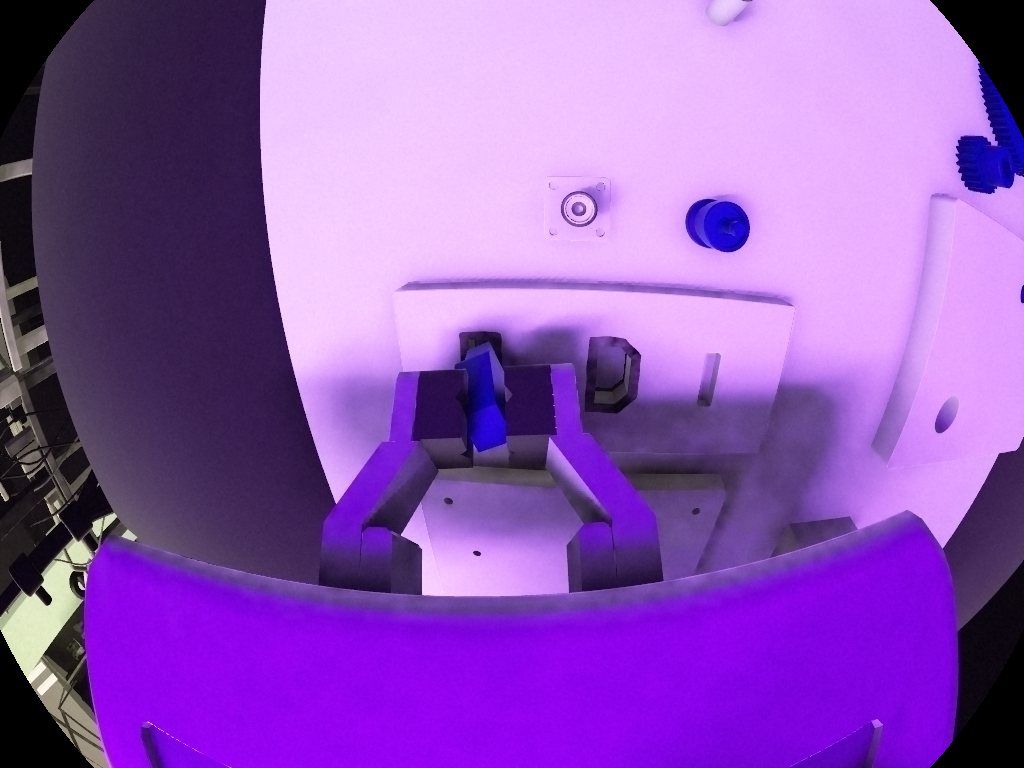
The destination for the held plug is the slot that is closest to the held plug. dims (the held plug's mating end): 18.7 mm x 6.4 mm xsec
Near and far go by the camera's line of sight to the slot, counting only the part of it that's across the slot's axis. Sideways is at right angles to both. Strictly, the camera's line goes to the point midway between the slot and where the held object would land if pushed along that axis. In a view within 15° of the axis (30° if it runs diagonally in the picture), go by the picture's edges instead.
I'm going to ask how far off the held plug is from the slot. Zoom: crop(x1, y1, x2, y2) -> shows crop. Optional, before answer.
crop(380, 290, 550, 460)
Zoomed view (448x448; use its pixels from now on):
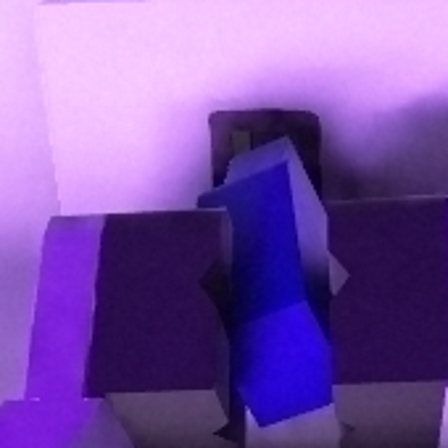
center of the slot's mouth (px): [268, 215]
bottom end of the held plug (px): [297, 223]
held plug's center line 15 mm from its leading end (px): [289, 295]
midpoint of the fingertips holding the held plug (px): [283, 227]
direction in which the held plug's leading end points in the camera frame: [0.00, -0.45, 0.89]
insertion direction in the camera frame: [0.13, -0.44, 0.89]
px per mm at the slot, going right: 9.2
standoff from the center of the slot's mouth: 4.2 mm
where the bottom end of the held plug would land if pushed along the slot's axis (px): [304, 207]
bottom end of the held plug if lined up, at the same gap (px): [260, 231]
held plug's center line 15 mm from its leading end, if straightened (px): [268, 293]

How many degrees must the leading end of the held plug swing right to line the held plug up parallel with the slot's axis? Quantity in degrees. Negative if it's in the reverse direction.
7

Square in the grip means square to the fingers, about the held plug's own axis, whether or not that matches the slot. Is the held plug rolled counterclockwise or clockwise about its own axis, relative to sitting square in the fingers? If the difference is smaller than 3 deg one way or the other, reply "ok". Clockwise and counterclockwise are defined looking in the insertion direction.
counterclockwise

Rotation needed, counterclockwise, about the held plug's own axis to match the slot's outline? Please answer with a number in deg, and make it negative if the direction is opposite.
-22

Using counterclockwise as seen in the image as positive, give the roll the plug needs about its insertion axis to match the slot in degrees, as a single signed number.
-22

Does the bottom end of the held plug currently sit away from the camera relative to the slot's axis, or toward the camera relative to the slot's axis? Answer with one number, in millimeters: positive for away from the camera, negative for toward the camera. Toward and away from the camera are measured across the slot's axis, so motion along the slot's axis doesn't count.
-2.6

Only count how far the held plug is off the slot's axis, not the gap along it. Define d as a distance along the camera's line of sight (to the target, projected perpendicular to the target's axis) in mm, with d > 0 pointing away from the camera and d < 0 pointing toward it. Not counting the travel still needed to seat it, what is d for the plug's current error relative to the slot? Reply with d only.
-2.6
